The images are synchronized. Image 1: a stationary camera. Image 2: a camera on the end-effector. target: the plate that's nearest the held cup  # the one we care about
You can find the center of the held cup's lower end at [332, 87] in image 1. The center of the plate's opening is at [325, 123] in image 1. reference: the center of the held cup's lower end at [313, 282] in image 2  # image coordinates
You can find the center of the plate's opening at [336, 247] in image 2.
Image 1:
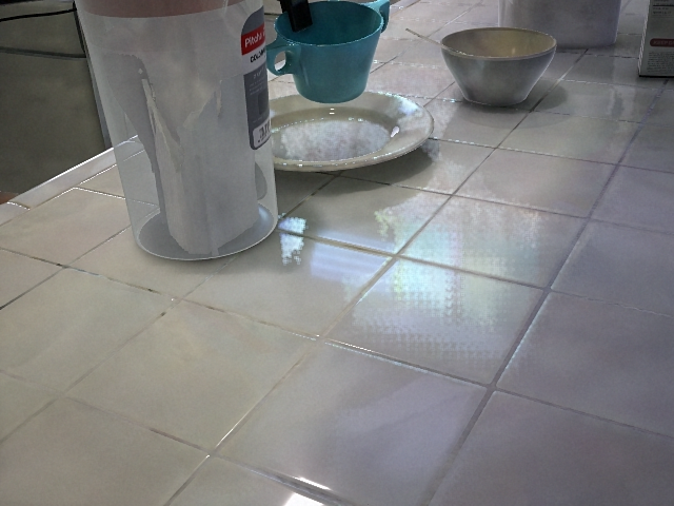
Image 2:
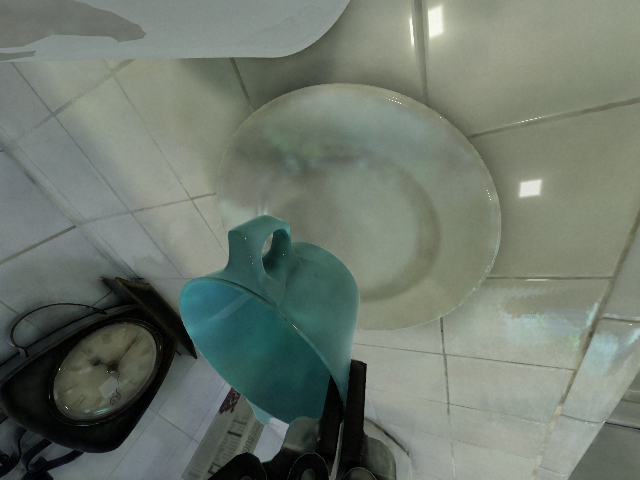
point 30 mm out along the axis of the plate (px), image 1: [323, 93]
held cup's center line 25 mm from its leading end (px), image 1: [331, 62]
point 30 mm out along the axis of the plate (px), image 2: [325, 273]
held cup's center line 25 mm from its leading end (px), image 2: [294, 307]
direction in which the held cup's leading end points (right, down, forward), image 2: [0.45, -0.47, 0.76]
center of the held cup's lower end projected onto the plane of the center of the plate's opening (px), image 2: [328, 251]
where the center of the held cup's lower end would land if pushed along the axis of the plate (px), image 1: [334, 123]

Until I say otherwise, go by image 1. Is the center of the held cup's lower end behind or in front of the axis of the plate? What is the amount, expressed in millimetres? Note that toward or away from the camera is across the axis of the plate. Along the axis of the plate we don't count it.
0.8 mm in front

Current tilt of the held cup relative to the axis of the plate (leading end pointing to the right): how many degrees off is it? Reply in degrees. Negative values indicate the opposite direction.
-2

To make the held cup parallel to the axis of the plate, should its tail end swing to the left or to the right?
left

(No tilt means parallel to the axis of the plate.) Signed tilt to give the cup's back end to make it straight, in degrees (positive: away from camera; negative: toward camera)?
+9°

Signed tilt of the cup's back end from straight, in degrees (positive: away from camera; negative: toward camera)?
-9°

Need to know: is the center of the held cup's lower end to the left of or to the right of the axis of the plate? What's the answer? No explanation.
right

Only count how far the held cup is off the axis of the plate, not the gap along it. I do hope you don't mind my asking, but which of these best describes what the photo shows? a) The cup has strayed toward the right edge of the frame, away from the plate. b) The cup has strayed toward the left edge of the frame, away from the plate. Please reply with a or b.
a
